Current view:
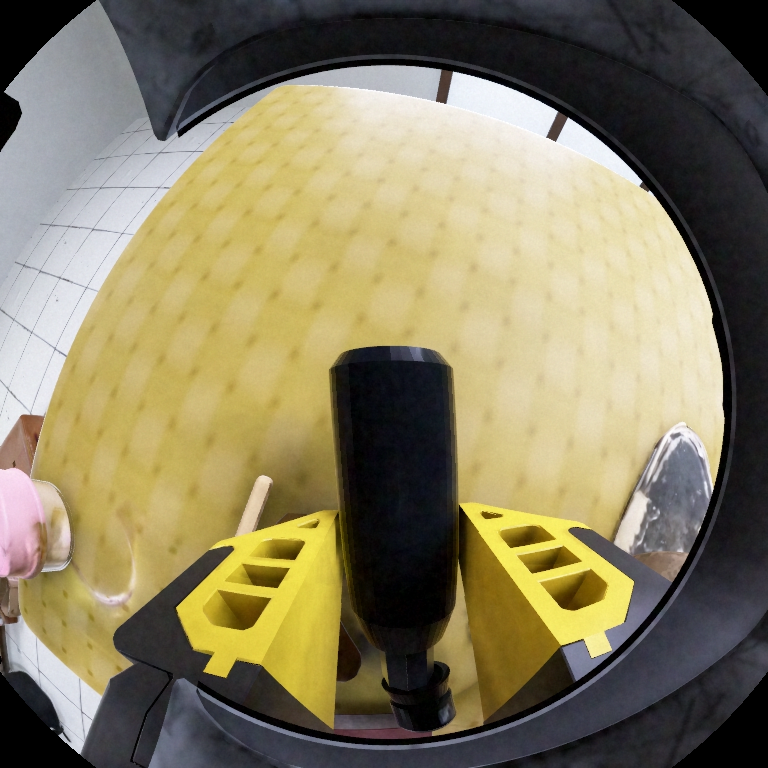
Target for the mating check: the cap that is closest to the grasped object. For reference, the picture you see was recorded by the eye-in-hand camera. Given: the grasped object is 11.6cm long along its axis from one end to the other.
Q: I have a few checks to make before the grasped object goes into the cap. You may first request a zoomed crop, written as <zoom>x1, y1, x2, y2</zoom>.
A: <zoom>250, 500, 510, 760</zoom>
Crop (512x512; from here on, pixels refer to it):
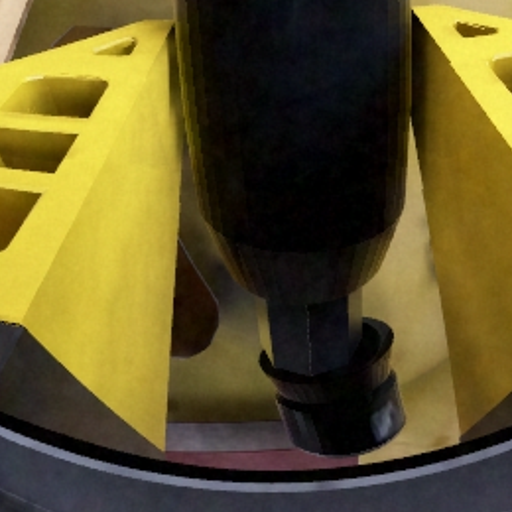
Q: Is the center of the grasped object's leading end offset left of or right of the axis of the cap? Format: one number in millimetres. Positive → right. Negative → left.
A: -2.5
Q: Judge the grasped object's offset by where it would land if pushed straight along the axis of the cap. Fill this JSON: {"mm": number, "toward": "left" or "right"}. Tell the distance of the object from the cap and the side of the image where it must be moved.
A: {"mm": 2.5, "toward": "right"}
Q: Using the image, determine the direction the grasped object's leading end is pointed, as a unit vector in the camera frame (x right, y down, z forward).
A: [0.06, 1.00, -0.03]
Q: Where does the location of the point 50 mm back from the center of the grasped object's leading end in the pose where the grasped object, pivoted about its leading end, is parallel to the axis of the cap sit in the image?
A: (255, 115)
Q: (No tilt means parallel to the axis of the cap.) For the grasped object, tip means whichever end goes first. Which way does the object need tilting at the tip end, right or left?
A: Right
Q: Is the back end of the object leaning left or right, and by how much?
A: Right, 7.4°
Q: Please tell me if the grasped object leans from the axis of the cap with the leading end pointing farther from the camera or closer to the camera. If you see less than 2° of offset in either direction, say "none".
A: farther
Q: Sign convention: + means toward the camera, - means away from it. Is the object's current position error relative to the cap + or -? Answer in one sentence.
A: The error is +.
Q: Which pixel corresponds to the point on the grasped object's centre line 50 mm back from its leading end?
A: (302, 136)
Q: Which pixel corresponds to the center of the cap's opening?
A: (326, 349)
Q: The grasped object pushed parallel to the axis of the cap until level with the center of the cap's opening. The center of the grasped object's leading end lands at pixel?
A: (314, 355)
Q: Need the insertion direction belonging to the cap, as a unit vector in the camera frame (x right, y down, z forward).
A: [0.20, 0.94, -0.26]
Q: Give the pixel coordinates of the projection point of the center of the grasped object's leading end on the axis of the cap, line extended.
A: (323, 335)
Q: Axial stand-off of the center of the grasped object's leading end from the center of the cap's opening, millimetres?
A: 3.8 mm
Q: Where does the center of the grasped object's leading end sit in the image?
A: (311, 341)
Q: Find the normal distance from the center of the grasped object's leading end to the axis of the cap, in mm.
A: 2.9 mm
